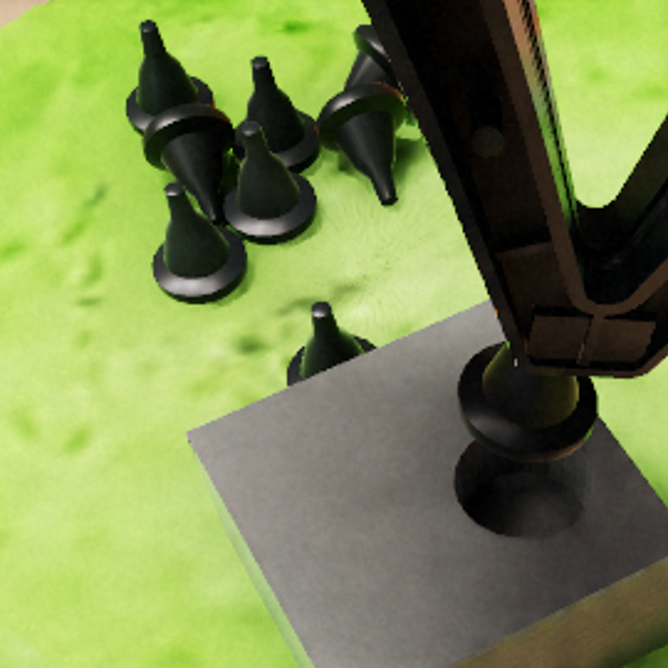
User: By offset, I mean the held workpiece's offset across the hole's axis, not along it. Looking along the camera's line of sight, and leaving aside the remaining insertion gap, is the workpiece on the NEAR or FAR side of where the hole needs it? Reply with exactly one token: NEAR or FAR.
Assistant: NEAR

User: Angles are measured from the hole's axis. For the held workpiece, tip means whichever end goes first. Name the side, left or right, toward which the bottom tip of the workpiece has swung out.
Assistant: left
